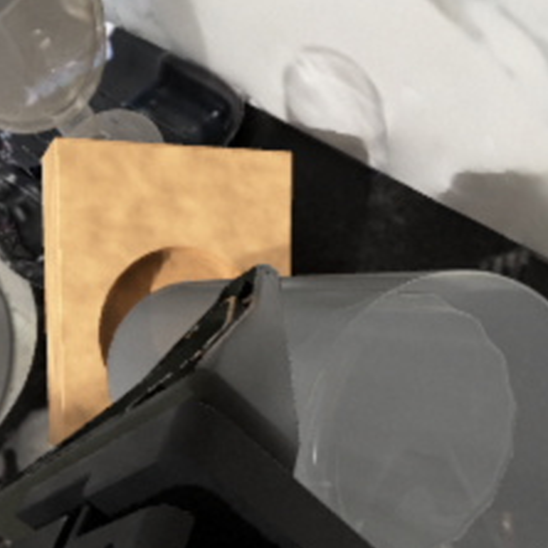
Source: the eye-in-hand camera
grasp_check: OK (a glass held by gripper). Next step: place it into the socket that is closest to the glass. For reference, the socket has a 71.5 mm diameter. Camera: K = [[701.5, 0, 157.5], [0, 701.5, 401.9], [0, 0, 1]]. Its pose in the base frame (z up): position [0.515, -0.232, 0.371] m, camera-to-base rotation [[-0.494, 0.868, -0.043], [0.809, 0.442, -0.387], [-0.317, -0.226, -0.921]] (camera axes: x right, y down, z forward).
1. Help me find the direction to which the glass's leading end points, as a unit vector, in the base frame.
[-0.02, -0.66, -0.75]

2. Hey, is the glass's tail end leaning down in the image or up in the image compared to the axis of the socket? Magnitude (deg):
down, 1.2°

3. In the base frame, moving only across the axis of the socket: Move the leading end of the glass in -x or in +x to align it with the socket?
-x

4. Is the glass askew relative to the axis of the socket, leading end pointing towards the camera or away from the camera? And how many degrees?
away, 0.1°

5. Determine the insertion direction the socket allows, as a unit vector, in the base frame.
[0.00, -0.65, -0.76]

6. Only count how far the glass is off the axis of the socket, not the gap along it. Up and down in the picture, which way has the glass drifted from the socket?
Down

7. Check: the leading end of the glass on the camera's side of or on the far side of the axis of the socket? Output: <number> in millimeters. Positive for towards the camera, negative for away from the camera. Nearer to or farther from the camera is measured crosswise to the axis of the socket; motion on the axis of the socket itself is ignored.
6

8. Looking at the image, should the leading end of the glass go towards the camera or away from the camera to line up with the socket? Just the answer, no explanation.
away

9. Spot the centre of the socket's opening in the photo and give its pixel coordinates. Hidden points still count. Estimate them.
(182, 333)

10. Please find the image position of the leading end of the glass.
(193, 371)

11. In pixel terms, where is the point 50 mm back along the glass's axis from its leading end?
(249, 387)

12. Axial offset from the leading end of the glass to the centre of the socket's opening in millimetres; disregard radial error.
Can't tell exactly from this far: about 14 to 44 mm. A closer look would help.

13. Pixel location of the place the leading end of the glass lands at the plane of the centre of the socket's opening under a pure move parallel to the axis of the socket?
(163, 364)
